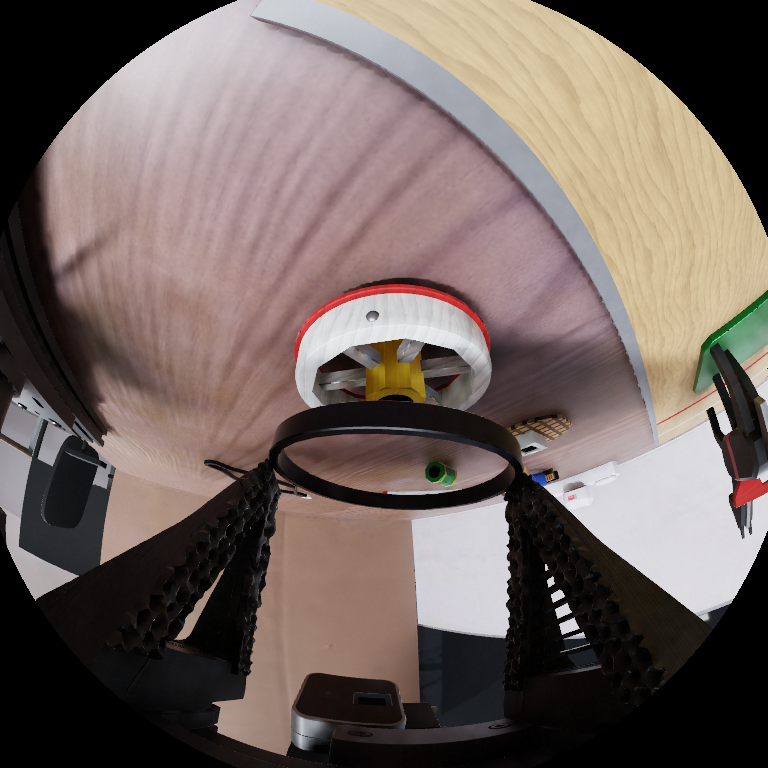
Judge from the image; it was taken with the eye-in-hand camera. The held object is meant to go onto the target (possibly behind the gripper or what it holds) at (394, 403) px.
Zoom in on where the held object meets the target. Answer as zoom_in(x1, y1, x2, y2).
zoom_in(170, 240, 520, 590)
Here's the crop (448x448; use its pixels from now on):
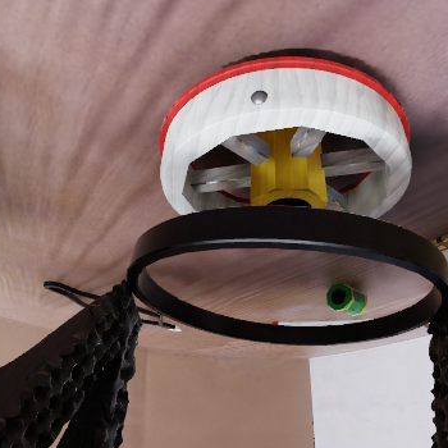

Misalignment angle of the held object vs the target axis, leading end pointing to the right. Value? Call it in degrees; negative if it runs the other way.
6

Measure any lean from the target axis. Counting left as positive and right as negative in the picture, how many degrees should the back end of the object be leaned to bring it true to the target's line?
-6°

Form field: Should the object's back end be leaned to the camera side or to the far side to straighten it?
The back end should be leaned 5° to the far side.

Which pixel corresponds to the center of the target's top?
[287, 209]

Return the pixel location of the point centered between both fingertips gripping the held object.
[286, 315]

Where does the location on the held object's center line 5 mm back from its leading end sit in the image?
[287, 310]

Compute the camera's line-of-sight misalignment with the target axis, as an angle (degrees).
62°

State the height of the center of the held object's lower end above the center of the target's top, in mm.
21 mm

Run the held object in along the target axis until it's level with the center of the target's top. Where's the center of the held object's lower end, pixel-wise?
[285, 210]

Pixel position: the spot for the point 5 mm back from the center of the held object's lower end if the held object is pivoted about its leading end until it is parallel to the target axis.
[289, 311]

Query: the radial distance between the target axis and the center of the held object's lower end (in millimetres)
1 mm
